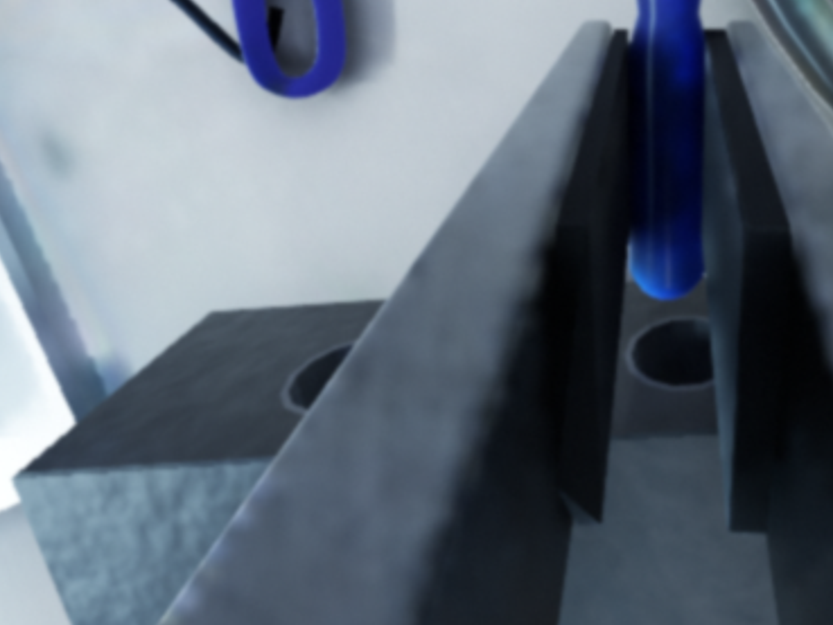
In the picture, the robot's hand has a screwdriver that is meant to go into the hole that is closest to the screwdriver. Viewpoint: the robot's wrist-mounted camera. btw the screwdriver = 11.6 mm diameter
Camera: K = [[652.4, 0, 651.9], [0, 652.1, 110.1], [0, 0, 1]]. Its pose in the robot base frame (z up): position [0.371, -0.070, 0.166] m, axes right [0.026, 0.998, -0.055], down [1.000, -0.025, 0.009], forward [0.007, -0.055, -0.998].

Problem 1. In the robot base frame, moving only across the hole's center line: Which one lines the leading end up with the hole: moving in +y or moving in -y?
+y
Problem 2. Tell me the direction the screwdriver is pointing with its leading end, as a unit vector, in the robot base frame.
[0.95, -0.04, -0.32]
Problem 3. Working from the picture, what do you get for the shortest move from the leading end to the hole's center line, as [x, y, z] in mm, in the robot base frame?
[-0.2, 1.8, -0.5]
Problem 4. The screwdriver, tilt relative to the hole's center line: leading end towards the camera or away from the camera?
Away
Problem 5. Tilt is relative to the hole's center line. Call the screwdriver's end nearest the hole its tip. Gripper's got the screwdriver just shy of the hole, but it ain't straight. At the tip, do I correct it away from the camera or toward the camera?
Toward
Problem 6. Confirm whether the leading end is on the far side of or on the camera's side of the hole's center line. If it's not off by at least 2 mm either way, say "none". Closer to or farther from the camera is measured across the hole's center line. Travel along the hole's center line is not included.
none
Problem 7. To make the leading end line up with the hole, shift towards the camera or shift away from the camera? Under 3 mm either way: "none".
none
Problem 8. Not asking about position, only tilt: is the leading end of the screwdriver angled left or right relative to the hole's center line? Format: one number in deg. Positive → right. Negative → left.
-5
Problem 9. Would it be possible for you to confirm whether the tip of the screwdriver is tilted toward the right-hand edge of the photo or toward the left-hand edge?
It is tilted toward the left-hand edge.
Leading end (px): (667, 283)
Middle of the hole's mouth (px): (685, 349)
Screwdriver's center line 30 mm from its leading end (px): (668, 93)
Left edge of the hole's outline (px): (631, 354)
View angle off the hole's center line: 55°
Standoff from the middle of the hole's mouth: 11.9 mm
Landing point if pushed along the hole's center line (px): (673, 352)
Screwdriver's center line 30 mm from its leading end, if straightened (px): (649, 89)
